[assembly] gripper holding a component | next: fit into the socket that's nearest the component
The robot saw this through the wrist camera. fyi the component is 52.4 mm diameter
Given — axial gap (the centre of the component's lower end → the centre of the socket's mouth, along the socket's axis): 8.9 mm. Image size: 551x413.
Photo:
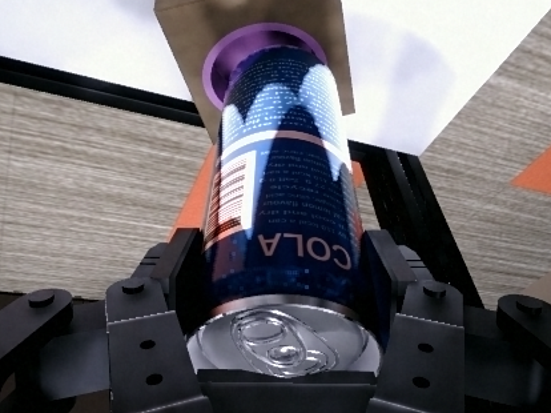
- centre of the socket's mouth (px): [265, 77]
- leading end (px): [281, 86]
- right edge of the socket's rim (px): [319, 68]
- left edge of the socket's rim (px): [211, 86]
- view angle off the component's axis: 32°
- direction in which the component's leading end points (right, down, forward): [0.01, -0.57, 0.82]
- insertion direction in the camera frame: [-0.11, -0.67, 0.73]
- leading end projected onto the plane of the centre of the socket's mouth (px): [279, 75]
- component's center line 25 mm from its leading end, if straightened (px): [287, 122]

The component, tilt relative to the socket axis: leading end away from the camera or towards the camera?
away

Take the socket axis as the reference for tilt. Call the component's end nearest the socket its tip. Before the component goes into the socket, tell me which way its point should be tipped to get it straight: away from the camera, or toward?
Toward
